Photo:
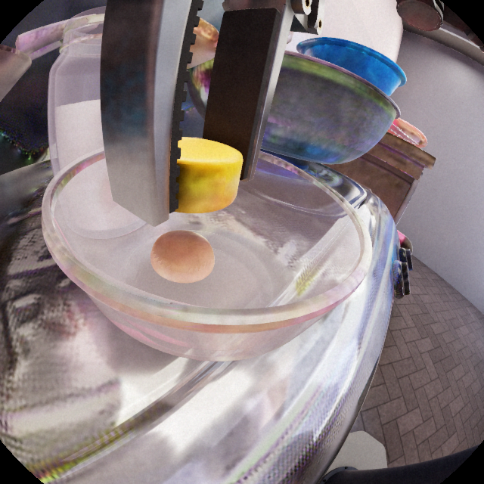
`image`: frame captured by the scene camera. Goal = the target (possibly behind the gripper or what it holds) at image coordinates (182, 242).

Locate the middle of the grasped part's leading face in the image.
[188, 189]

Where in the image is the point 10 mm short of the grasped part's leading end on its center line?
[192, 160]

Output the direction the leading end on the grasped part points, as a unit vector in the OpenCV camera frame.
[-0.22, 0.78, 0.59]

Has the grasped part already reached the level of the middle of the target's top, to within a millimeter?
No

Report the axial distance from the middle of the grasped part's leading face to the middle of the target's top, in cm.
1.92 cm

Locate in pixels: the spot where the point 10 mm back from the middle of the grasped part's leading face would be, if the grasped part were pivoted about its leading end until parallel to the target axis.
[192, 160]

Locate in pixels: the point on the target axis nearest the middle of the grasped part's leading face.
[186, 193]

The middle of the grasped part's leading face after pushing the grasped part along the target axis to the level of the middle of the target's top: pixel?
[184, 236]

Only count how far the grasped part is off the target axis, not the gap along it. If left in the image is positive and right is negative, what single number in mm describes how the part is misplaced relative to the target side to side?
-0.6 mm

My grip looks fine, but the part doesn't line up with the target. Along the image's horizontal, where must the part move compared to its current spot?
To the left of it.

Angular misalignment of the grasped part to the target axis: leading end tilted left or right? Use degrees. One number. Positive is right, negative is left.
0

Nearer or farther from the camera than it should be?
farther

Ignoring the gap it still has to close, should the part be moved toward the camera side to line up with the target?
Yes
